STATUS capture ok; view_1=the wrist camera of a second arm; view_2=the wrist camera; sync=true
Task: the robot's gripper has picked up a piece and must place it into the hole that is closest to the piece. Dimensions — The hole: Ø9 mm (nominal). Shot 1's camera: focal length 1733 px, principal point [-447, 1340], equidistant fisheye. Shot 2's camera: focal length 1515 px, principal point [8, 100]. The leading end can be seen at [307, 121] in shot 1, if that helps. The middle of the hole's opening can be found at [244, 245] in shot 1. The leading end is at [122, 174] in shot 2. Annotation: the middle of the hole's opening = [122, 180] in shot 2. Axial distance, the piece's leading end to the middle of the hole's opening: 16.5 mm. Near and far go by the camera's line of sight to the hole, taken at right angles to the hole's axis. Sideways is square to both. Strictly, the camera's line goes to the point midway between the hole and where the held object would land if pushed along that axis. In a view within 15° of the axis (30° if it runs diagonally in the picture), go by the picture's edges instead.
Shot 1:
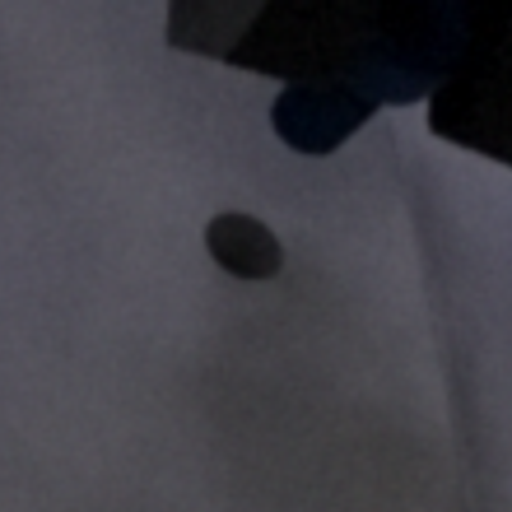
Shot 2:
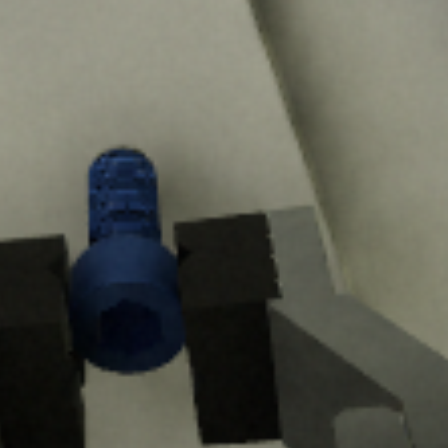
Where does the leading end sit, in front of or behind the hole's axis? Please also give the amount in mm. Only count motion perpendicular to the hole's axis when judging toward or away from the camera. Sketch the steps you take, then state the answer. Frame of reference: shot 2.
Shot 2: leading end at [122, 174], hole at [122, 180]
Shot 1: leading end at [307, 121], hole at [244, 245]
Let g be the gap along the axis, d the offset away from shot 2's camera, and s the offset to the right in shot 2
s ≈ 0.0 mm
In shot 2 it looks -0.6 mm out along the axis: 0.36 g + 0.93 d = -0.6
In shot 1 it looks 15.7 mm out along the axis: 0.64 g - 0.73 d + 0.23 s = 15.7
Solving: g = 16.5 mm, d = -7.0 mm
Final answer: 7.0 mm in front
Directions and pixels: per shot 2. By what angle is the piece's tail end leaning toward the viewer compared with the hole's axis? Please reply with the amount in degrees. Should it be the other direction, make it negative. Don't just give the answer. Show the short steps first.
If it were straight, the piece would be seen about 21° from end-on
It's seen about 34° from end-on
Its tail end leans 34 - 21 = 13° away from the viewer, so its leading end points toward the viewer
Final answer: -13
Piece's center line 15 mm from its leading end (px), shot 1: [358, 68]
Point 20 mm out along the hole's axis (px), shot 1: [312, 150]
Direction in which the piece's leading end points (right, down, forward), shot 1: [0.06, -0.29, 0.96]
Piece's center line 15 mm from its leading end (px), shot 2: [125, 252]
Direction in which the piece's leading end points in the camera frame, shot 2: [0.04, -0.52, 0.85]
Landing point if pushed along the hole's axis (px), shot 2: [120, 129]
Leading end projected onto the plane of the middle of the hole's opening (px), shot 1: [253, 200]
